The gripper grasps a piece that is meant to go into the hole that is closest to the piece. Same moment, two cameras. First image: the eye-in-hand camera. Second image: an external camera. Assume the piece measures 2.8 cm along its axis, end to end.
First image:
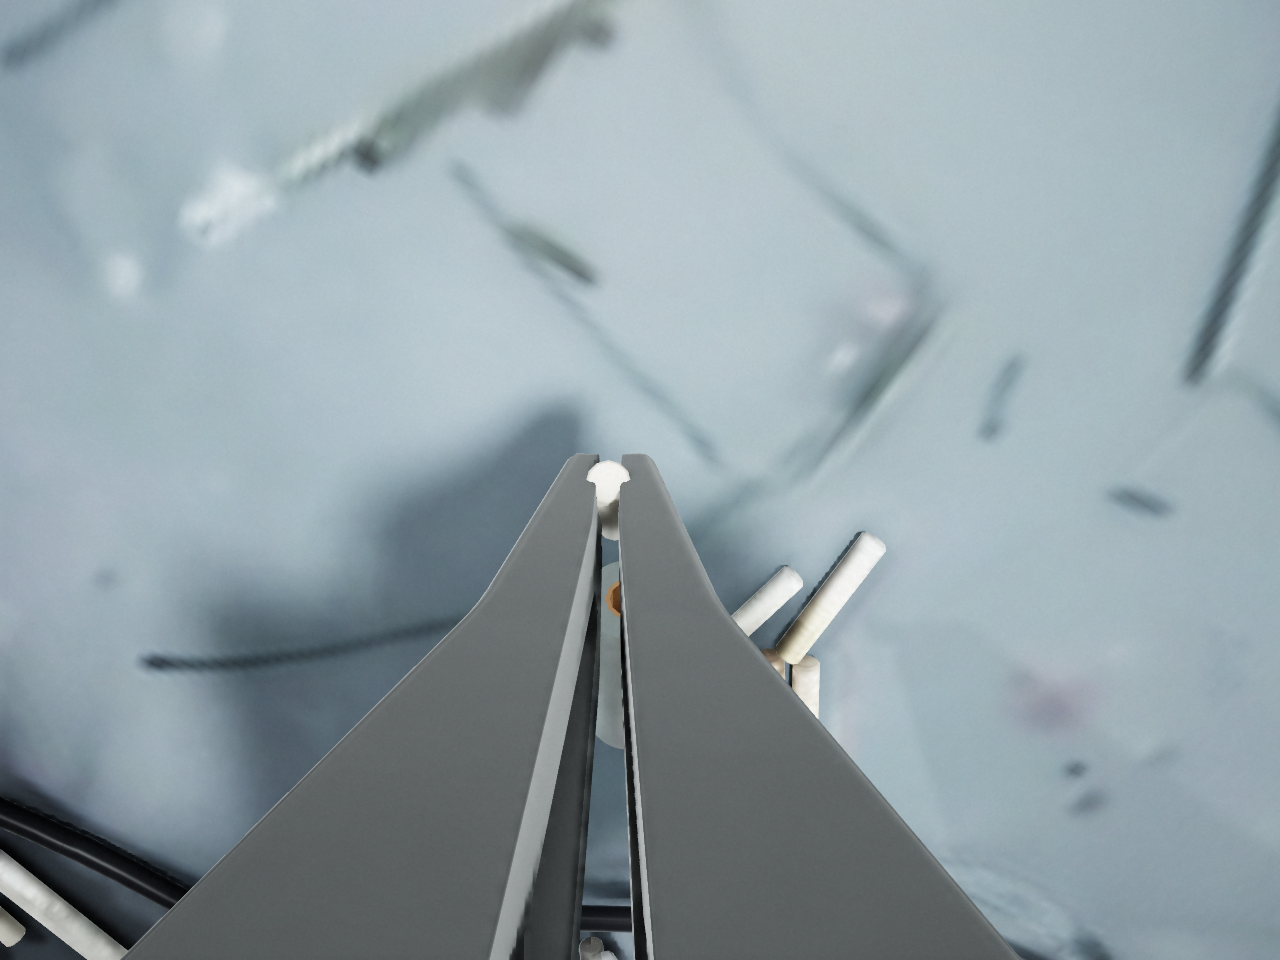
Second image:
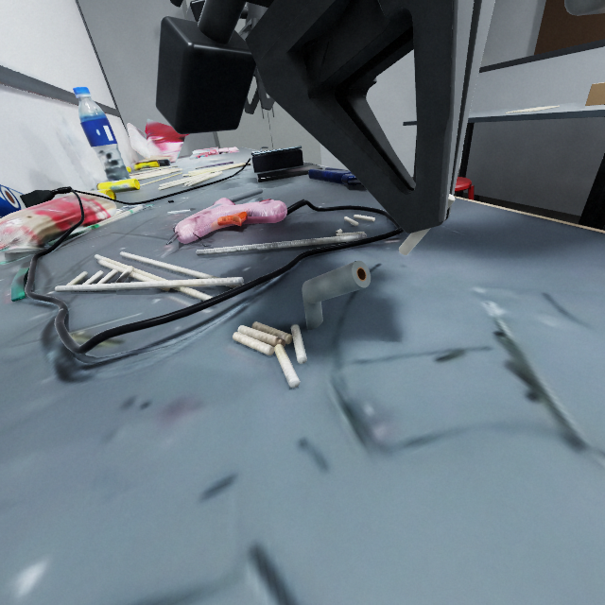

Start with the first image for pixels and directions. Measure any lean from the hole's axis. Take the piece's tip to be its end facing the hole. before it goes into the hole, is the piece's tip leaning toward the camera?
no
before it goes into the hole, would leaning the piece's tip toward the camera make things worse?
no
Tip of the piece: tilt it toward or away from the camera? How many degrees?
Toward, 27°
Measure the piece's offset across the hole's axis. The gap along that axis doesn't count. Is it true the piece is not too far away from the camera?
Yes
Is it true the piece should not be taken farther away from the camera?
No
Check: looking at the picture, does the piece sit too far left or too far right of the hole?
Too far left
